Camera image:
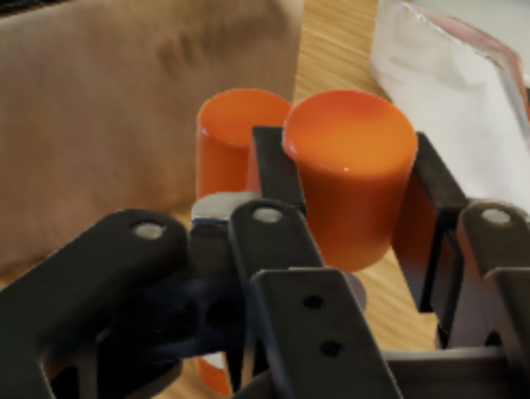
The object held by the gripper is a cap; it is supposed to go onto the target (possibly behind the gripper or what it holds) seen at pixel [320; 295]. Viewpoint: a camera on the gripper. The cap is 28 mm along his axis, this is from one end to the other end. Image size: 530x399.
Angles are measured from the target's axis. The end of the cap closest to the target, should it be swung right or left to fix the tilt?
It should be swung right.
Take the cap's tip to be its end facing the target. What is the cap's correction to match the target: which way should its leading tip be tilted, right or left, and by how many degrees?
Right, 2 degrees
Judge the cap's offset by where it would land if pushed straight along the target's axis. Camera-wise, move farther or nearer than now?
Nearer
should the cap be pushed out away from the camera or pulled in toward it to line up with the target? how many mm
pulled in toward the camera, 4.7 mm
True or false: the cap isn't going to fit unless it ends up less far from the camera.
True
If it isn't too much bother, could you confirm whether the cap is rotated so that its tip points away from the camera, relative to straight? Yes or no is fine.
Yes
